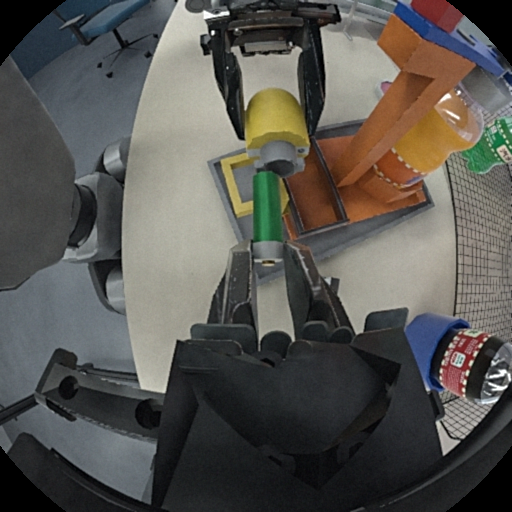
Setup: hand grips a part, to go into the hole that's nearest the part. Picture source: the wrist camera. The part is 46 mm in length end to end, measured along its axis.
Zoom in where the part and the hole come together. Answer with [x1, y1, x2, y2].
[190, 80, 360, 250]
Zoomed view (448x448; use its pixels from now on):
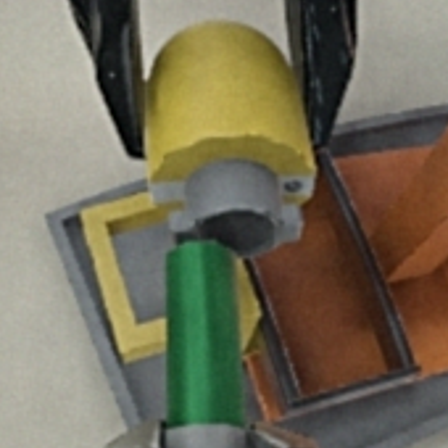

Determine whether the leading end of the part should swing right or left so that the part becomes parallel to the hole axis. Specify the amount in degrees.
left, 1 deg

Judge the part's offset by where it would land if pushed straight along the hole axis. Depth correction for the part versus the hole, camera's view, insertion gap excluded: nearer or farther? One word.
nearer

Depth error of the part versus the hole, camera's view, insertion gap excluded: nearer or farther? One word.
farther

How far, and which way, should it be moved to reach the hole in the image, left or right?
7.5 mm right

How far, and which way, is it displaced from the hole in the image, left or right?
7.5 mm left
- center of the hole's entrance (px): (236, 235)
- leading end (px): (199, 256)
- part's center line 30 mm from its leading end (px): (204, 401)
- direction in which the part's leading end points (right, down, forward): [-0.02, -0.99, 0.14]
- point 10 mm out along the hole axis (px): (240, 279)
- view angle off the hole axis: 59 deg
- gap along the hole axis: 3.0 mm
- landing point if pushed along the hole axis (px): (199, 244)
